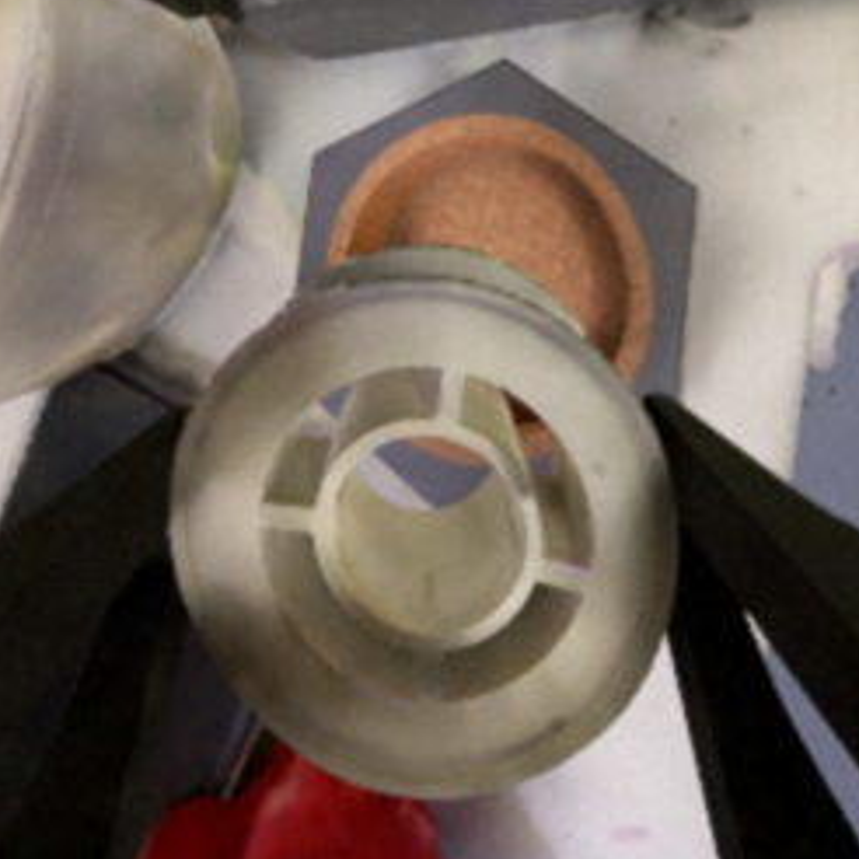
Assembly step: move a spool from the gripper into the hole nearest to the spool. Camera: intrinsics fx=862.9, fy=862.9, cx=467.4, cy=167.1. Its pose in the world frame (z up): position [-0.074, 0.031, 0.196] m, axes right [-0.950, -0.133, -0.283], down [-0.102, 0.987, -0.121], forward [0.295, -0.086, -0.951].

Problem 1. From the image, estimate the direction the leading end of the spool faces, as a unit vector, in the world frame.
[0.33, -0.07, -0.94]
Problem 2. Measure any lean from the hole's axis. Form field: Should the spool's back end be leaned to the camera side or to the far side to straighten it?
The back end should be leaned 16° to the far side.
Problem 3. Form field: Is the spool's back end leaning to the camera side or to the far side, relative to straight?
The back end leans 16° to the camera side.
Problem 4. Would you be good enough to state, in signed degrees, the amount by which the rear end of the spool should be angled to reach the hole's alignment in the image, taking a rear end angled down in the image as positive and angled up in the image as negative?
-11°
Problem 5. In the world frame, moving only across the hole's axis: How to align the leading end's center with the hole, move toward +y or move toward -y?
-y
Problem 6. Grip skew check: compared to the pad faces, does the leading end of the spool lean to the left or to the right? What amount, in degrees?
0°
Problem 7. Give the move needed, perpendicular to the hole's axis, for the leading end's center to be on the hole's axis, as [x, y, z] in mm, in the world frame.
[6.4, -21.8, 0.0]
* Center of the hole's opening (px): [478, 285]
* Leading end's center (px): [427, 441]
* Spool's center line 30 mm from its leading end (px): [423, 523]
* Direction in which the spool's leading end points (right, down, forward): [-0.03, 0.01, 1.00]
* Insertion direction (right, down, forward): [0.28, 0.12, 0.95]
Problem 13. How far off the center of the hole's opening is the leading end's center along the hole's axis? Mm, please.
Hard to tell from this far: roughly 34 to 52 mm. A closer look would help.
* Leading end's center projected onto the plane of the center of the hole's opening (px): [495, 404]
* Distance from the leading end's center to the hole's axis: 22.7 mm
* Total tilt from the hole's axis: 20°
